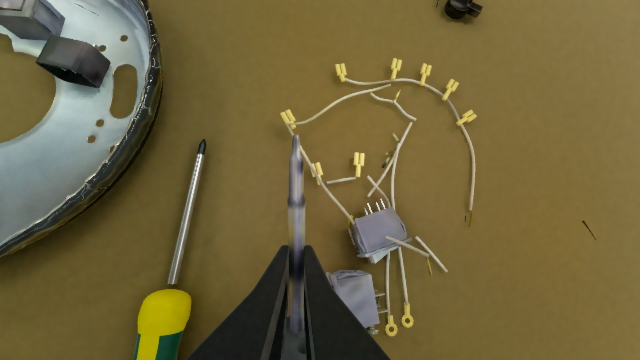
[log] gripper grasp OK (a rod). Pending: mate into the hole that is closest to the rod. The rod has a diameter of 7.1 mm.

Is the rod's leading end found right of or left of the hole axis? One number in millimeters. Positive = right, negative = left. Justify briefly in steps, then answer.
Leading end at (297, 327), hole at (305, 345)
Gap along the axis ≈ 0.4 mm
Pushed straight in, it lands at (297, 328)
Its miss has a component of 8.4 px left
Scale that way ≈ 2.12 px/mm
Offset = 8.4 / 2.12 = 4.0 mm
Final answer: -4.0
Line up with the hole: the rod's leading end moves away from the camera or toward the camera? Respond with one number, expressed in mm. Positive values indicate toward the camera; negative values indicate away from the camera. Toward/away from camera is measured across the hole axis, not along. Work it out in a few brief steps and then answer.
Leading end at (297, 327), hole at (305, 345)
Gap along the axis ≈ 0.4 mm
Pushed straight in, it lands at (297, 328)
Its miss has a component of 16.9 px away from the camera
Scale that way ≈ 1.99 px/mm
Offset = 16.9 / 1.99 = 8.5 mm
Final answer: 8.5
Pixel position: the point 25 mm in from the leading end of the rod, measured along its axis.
(296, 287)
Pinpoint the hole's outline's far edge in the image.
(305, 336)
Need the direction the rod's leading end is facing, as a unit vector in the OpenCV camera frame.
[-0.03, 0.94, 0.34]
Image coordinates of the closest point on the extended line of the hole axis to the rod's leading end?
(305, 344)
